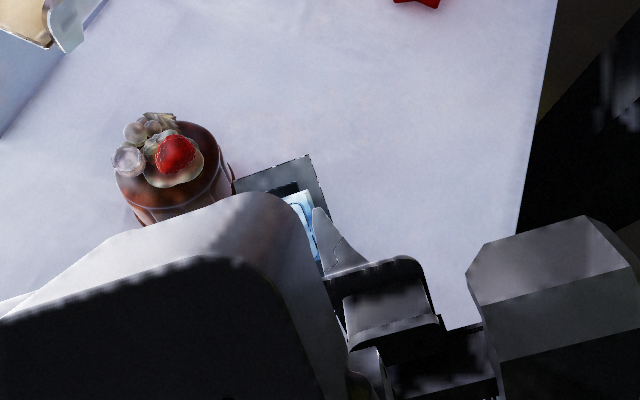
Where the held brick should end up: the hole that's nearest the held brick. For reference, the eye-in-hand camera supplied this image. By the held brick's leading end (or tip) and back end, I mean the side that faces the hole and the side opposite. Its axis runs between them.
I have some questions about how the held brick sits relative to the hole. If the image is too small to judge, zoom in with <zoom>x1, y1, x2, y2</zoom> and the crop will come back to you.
<zoom>250, 150, 420, 320</zoom>
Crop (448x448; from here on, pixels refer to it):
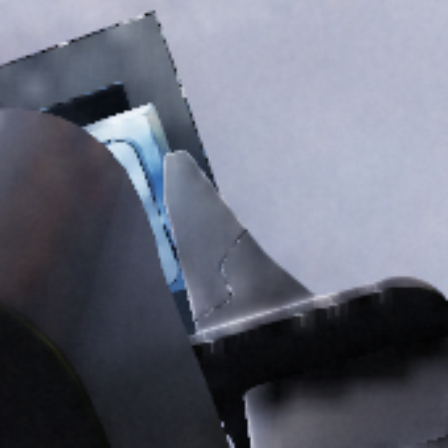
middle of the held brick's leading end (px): (141, 198)
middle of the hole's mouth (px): (105, 183)
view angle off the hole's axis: 5.7°
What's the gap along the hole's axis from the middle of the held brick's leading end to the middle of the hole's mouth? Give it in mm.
Can't tell exactly when looking along the axis: probably 0 to 20 mm. A look from the side would help.
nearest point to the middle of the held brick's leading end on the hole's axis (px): (103, 185)
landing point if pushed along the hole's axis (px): (142, 196)
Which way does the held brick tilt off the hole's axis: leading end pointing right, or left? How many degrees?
Unclear from this view: somewhere between 19.0° left and 18.0° right. A closer look or another angle would help.
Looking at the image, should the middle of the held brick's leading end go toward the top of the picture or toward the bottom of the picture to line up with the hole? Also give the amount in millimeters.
2.4 mm up
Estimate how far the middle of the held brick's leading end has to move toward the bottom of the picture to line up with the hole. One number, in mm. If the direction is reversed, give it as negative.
-2.4
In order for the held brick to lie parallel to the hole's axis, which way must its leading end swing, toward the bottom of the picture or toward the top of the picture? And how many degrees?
Hard to tell from this view: somewhere between 5.0° up and 32.0° down. I'd look again from closer, or from another side.
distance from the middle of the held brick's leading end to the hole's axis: 7.4 mm
